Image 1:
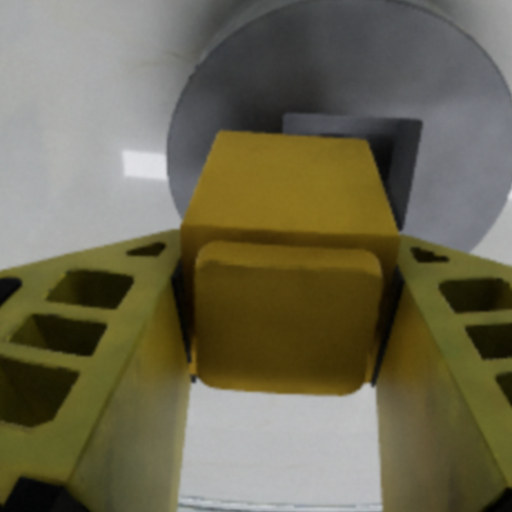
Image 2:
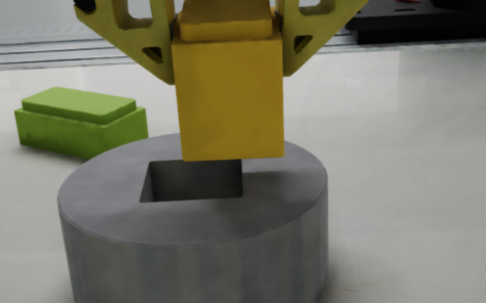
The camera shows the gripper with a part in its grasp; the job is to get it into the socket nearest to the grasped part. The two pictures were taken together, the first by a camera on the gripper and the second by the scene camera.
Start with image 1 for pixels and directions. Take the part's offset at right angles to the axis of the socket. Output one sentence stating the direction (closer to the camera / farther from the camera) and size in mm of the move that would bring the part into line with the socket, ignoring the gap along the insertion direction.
Move it 4.1 mm farther from the camera.
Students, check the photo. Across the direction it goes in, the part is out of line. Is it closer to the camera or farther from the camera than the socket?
Closer
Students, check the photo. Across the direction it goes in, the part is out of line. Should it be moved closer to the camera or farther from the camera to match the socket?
Farther
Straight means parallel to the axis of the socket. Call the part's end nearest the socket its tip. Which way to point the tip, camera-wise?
Toward the camera.
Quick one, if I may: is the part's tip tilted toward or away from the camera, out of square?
Away
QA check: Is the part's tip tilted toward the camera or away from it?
The tip is tilted 6° away from the camera.
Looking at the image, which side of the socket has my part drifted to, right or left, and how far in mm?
Left, 14.1 mm
